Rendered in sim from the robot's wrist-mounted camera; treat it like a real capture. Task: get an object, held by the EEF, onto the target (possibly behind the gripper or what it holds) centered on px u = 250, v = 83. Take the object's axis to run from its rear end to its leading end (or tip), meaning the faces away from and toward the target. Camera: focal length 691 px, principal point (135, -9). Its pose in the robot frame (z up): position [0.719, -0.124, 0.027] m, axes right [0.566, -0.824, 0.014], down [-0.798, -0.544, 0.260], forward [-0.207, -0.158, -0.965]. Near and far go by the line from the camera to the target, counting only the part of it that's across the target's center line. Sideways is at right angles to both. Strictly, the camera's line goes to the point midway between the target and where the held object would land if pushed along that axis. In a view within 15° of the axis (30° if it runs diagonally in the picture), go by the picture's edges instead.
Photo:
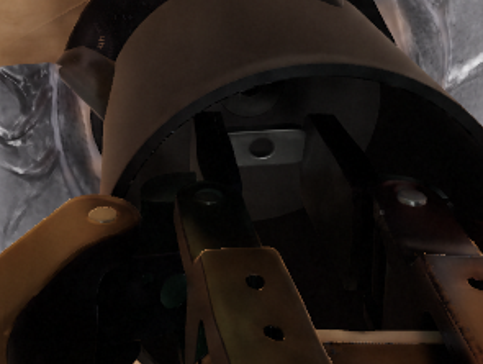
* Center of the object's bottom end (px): (259, 141)
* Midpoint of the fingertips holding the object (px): (259, 150)
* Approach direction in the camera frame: [-0.01, -0.26, 0.97]
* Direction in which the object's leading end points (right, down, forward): [0.00, -0.36, 0.93]
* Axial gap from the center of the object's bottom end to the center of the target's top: 21.0 mm
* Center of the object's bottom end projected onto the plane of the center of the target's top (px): (245, 105)

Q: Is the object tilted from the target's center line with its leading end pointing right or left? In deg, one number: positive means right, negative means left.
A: 3

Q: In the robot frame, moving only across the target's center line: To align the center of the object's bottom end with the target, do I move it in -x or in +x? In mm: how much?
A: +x, 5.9 mm

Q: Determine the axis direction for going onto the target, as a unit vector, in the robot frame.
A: [0.00, 0.00, -1.00]

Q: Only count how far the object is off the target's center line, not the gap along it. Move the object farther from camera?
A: No

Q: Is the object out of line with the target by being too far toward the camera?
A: No

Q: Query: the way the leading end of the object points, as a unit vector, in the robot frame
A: [0.10, 0.05, -0.99]

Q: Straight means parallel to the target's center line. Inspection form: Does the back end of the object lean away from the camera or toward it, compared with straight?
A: The back end leans 5° away from the camera.

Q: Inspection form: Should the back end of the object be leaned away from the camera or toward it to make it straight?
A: The back end should be leaned 5° toward the camera.
